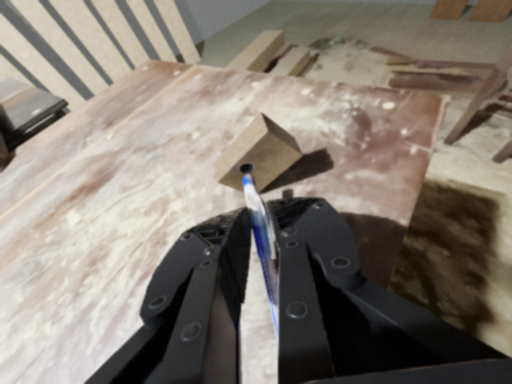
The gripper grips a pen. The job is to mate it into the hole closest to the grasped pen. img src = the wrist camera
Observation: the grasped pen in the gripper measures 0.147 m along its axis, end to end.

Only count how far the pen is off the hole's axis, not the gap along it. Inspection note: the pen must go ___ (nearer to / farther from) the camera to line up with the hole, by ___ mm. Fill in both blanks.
Nearer to, 2 mm
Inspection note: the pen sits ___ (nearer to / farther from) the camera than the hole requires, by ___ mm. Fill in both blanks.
Farther from, 2 mm
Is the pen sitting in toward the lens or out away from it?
out
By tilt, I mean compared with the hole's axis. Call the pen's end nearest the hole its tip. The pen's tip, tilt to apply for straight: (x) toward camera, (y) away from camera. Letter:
y
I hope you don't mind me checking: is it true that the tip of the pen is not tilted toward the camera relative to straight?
No
